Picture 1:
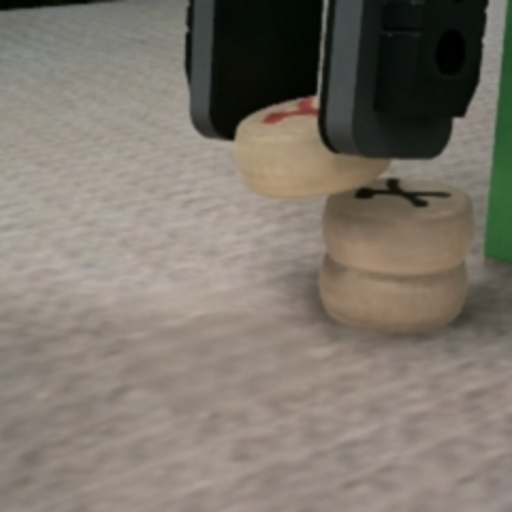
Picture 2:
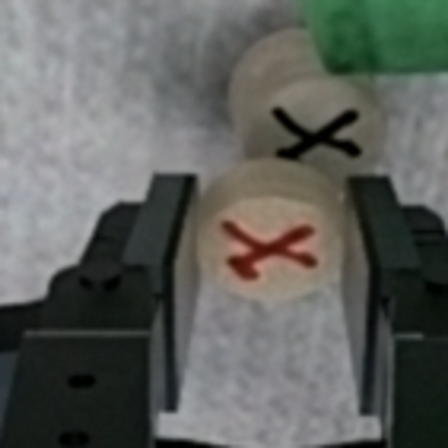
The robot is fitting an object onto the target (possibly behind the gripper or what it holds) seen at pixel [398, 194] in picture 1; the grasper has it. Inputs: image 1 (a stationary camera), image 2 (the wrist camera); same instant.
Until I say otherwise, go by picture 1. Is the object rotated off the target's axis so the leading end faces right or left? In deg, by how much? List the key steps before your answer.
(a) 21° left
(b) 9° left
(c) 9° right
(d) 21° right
Leading end at [319, 175]
10 mm back along its center line: [309, 113]
If it were straight, that would be at [319, 112]
The difference has a component of 9.7 px left
At about 6.47 px/mm, that's 9.7 / 6.47 = 1.5 mm
Its rear end leans asin(1.5 / 10) = 9° that way, so its leading end points right
Final answer: c
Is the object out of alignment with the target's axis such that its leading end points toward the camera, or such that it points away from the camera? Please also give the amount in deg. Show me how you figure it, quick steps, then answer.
Leading end at [319, 175]
10 mm back along its center line: [309, 113]
If it were straight, that would be at [319, 112]
The difference has a component of 0.6 px toward the camera
At about 1.39 px/mm, that's 0.6 / 1.39 = 0.4 mm
Its rear end leans asin(0.4 / 10) = 2° that way, so its leading end points away from the camera
Final answer: away, 2°
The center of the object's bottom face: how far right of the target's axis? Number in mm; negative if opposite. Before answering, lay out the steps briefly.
Leading end at [319, 175], target at [398, 194]
Gap along the axis ≈ 3.7 mm
Pushed straight on, it lands at [319, 198]
Its miss has a component of 79.5 px left
Scale that way ≈ 6.24 px/mm
Offset = 79.5 / 6.24 = 12.7 mm
Final answer: -12.7
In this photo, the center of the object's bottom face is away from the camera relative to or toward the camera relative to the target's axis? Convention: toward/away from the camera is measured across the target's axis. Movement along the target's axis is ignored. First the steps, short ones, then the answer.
Picture 1: leading end at [319, 175], target at [398, 194]
Picture 2: leading end at [271, 211], target at [316, 142]
Let g be the gap along the axis, d the offset away from picture 1's camera, and s the offset to the right in picture 1
s ≈ -12.7 mm
In picture 1 it looks 2.8 mm out along the axis: 0.96 g + 0.28 d + 0.01 s = 2.8
In picture 2 it looks 9.3 mm out along the axis: 0.5 g - 0.75 d - 0.43 s = 9.3
Solving: g = 3.8 mm, d = -2.6 mm
Final answer: toward
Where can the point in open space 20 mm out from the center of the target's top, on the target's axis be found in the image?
[402, 68]
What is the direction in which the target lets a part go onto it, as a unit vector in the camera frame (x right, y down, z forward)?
[0.01, 0.91, 0.41]
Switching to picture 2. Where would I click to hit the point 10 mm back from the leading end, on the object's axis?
[270, 252]
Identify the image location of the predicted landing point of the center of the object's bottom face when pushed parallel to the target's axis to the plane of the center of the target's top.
[269, 198]
